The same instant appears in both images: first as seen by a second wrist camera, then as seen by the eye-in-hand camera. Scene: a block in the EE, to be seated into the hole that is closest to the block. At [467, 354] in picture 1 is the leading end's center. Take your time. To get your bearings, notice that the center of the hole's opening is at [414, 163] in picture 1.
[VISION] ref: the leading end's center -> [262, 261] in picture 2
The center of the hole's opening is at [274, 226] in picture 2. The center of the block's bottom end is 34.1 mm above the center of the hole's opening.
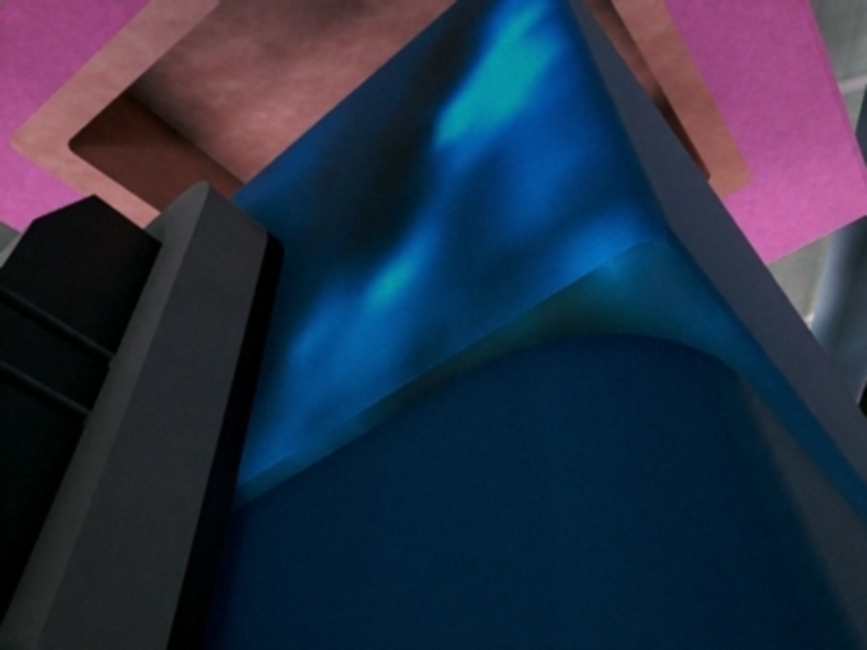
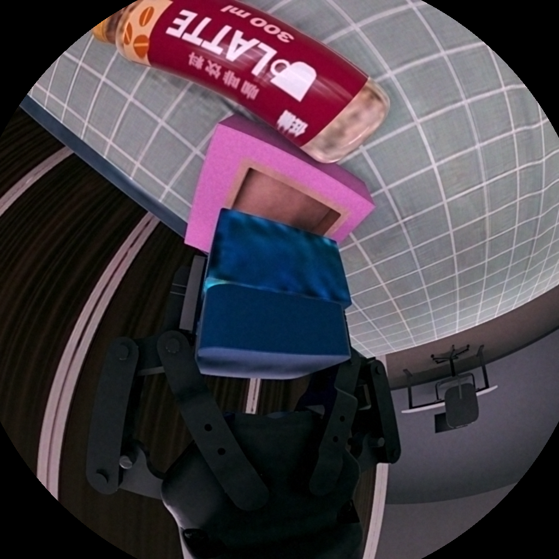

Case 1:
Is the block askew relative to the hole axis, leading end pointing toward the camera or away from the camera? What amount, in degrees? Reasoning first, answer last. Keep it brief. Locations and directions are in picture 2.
If it were straight, the block would be seen about 48° from end-on
It's seen about 51° from end-on
Its tail end leans 51 - 48 = 3° away from the camera, so its leading end points toward the camera
=> toward, 3 degrees
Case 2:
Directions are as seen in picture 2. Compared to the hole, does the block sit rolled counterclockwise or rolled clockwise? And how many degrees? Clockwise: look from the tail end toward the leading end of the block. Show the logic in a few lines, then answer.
Across its leading end, its midline runs from [209, 250] to [309, 272]
Matched to the hole, that would run from [210, 248] to [307, 274]
So it's rolled about 3° counterclockwise
=> counterclockwise, 3 degrees
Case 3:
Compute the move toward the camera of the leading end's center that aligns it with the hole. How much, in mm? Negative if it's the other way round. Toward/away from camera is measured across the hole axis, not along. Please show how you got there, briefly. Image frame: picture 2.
Picture 2: leading end at [262, 261], hole at [274, 226]
Picture 1: leading end at [467, 354], hole at [414, 163]
Let g be the gap along the axis, d the offset away from picture 2's camera, and s the offset to the right in picture 2
s ≈ -2.9 mm
In picture 2 it looks 21.6 mm out along the axis: 0.62 g + 0.79 d + 0.01 s = 21.6
In picture 1 it looks 22.1 mm out along the axis: 0.61 g - 0.57 d - 0.55 s = 22.1
Solving: g = 34.2 mm, d = 0.6 mm
=> +0.6
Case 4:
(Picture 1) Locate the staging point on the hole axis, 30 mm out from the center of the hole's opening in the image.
[440, 323]
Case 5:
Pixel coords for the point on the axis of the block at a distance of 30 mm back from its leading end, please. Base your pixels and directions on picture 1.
[486, 603]
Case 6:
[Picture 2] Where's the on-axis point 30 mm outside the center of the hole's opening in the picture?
[268, 257]
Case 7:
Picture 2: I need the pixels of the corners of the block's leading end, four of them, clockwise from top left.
[221, 206], [337, 240], [288, 295], [203, 279]
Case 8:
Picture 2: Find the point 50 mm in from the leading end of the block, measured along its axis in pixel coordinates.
[262, 345]
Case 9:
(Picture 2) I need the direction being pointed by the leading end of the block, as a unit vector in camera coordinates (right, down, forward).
[-0.04, -0.83, 0.56]
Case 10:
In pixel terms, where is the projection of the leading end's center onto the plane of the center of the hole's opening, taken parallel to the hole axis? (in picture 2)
[270, 226]
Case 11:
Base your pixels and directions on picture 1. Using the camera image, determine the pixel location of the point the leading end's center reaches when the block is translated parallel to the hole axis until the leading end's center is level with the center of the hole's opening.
[433, 169]
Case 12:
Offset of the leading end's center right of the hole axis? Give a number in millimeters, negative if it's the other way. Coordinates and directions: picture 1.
+2.5
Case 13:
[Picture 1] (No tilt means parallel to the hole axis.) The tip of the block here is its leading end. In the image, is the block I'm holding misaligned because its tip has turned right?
Yes
